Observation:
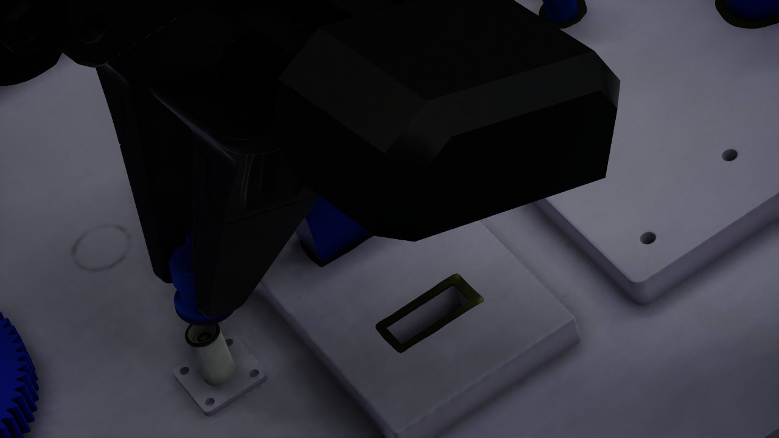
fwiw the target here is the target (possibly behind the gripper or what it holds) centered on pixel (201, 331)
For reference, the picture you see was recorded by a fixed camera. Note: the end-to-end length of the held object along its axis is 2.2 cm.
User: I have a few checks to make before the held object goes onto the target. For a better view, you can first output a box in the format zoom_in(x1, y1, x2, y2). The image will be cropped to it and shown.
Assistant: zoom_in(160, 250, 270, 360)
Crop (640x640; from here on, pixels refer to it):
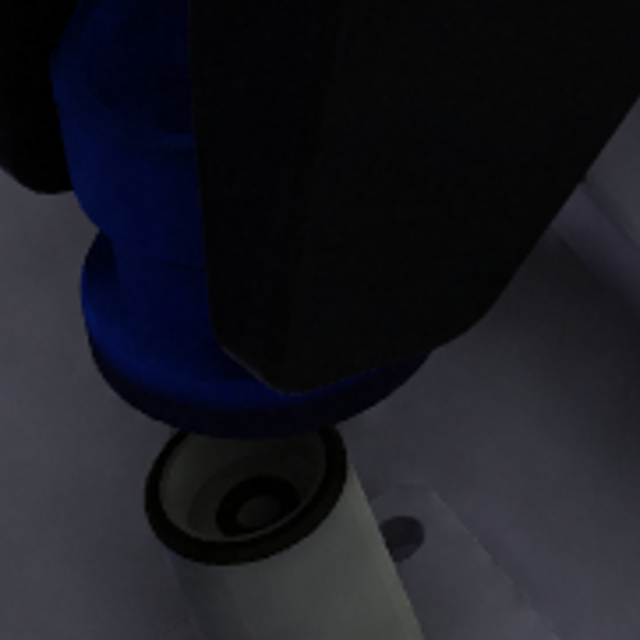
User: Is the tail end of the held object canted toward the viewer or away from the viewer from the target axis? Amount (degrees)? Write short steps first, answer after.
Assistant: If it were straight, the held object would be seen about 44° from end-on
It's seen about 48° from end-on
Its tail end leans 48 - 44 = 4° away from the viewer, so its bottom points toward the viewer
=> 4° away
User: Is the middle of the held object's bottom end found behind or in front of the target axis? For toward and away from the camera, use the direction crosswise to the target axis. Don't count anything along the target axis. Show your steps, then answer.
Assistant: Bottom at (270, 324), target at (243, 473)
Gap along the axis ≈ 5.4 mm
Pushed straight on, it lands at (306, 409)
Its miss has a component of 34.0 px away from the viewer
Scale that way ≈ 18.19 px/mm
Offset = 34.0 / 18.19 = 1.9 mm
=> Behind
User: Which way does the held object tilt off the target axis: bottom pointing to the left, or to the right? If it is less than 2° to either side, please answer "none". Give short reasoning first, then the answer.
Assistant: Bottom at (270, 324)
10 mm back along its center line: (237, 137)
If it were straight, that would be at (202, 161)
The difference has a component of 41.4 px to the right
At about 25.48 px/mm, that's 41.4 / 25.48 = 1.6 mm
Its tail end leans asin(1.6 / 10) = 9° that way, so its bottom points to the left
=> Left
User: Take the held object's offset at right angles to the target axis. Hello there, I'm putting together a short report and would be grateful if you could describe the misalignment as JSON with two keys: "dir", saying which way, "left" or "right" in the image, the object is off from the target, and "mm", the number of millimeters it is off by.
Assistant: {"dir": "right", "mm": 3.3}
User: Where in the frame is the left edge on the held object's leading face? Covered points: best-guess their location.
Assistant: (93, 374)
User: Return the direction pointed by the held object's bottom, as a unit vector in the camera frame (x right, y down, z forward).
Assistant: [0.09, 0.76, 0.65]
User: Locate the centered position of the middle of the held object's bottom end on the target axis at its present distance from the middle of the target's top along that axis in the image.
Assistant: (206, 388)
